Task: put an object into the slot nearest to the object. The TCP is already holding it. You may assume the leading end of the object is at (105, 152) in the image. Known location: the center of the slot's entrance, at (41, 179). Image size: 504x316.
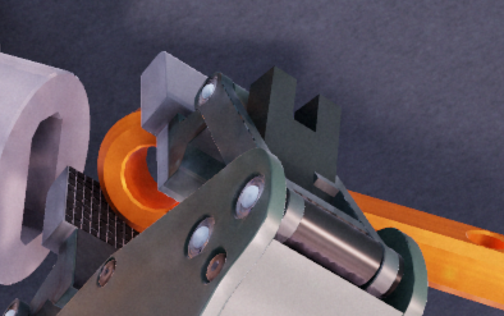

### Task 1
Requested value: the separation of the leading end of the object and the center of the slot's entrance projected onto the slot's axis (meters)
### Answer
0.0098 m
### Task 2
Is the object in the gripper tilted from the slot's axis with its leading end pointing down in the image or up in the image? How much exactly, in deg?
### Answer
0 deg
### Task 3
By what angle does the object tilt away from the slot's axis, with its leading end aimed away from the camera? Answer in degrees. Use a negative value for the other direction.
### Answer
+1
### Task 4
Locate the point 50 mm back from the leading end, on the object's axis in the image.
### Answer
(351, 225)
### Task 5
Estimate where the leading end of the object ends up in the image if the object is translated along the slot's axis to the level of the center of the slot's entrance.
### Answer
(62, 139)
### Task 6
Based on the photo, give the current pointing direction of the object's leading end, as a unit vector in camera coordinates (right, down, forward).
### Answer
[-0.88, -0.25, 0.41]
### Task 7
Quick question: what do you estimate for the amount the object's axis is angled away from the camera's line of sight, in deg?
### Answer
69 deg
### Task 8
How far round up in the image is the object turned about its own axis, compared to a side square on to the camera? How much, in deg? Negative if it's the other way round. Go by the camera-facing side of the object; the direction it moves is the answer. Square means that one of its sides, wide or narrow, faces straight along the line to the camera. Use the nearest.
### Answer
-22
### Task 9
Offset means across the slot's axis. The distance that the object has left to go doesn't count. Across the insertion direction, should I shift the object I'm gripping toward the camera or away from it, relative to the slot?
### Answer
I should shift it toward the camera.
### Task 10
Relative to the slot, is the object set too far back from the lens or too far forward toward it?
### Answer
Too far back from the lens, 4.3 mm.
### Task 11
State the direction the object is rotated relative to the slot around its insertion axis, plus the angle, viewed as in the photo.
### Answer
clockwise, 2°
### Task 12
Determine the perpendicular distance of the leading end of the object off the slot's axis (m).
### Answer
0.0100 m
